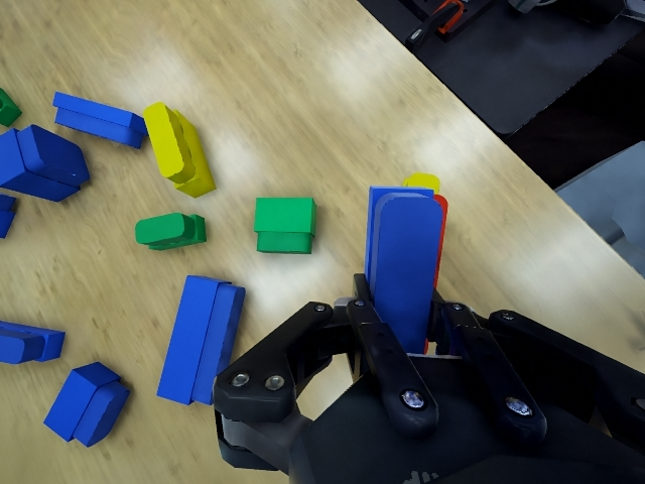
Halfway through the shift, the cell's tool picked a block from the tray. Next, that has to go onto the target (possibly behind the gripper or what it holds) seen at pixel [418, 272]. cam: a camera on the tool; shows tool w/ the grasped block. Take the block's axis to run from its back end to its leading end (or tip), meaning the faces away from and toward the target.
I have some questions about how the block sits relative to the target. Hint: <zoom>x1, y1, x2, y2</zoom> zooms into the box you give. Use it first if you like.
<zoom>220, 130, 520, 430</zoom>
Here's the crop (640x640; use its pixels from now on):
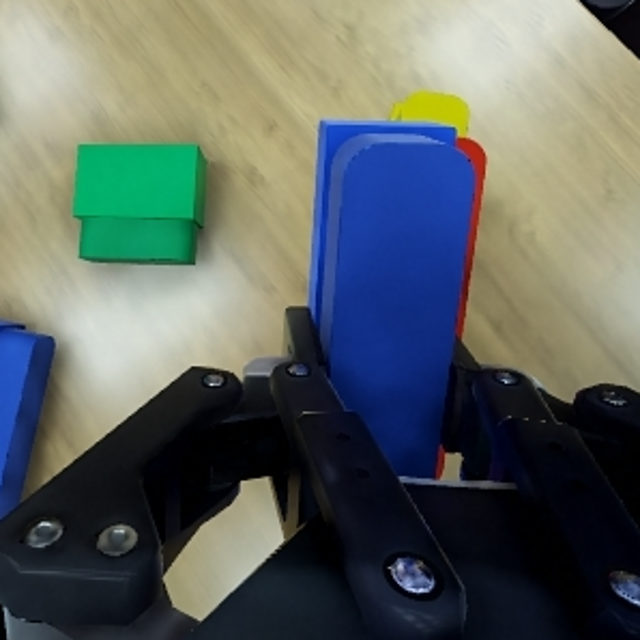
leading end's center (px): x=358, y=334
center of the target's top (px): x=423, y=304
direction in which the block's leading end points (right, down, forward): [0.07, -0.27, 0.96]
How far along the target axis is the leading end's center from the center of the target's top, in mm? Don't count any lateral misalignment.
Unclear from nearly end-on: probably 9 to 31 mm. A side view would settle it.
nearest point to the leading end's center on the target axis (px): x=443, y=301
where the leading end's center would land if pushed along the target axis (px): x=350, y=333
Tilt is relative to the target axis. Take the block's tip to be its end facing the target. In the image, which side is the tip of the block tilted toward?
Left
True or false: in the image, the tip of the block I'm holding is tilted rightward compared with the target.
False
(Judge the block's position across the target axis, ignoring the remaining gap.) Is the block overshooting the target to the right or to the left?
left
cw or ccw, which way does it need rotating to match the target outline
cw
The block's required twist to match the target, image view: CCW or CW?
CW
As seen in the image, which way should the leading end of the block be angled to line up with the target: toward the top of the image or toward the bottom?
bottom
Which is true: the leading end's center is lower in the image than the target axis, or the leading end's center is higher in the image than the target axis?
lower
